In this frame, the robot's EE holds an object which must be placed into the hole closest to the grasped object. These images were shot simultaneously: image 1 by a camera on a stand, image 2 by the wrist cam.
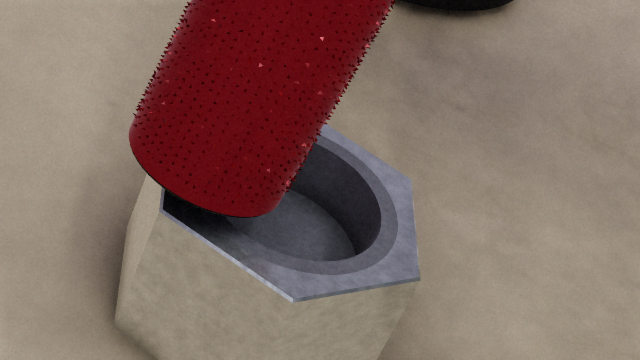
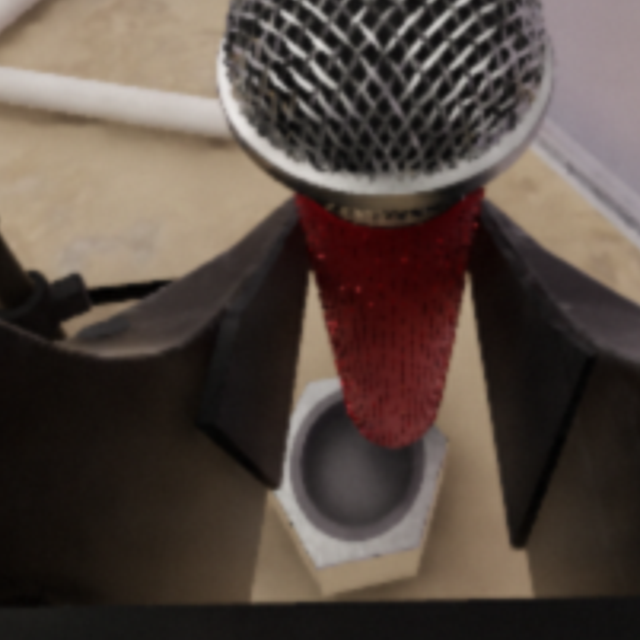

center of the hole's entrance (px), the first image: (293, 193)
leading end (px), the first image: (204, 165)
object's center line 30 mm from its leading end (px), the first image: (260, 59)
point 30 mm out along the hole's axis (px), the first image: (338, 96)
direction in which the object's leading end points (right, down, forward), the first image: [-0.44, 0.76, 0.47]
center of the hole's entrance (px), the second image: (357, 456)
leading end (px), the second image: (393, 394)
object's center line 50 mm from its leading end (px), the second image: (392, 356)
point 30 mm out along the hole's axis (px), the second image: (354, 425)
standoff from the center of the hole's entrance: 6.5 mm
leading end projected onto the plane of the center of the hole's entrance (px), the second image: (393, 400)
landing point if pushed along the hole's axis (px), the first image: (196, 186)
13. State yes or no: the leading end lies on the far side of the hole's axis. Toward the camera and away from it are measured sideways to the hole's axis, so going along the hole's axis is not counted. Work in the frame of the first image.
no
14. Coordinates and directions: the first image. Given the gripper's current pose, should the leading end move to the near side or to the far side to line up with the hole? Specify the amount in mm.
far side, 12.2 mm
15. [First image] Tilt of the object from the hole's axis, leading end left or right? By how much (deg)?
left, 4°
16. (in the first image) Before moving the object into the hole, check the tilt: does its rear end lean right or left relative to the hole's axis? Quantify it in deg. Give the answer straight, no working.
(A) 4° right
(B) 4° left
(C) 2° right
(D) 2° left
A
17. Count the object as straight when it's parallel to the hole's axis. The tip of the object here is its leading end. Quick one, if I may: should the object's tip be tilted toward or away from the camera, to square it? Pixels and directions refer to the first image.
Away
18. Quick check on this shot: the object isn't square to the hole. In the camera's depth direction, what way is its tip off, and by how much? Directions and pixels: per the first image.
Toward the camera, 8°
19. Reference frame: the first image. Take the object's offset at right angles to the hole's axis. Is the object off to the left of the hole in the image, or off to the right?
It's off to the left.
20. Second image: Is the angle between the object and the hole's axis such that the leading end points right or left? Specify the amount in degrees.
right, 1°
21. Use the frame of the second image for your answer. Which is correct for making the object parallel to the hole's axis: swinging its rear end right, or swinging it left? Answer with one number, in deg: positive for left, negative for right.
-1
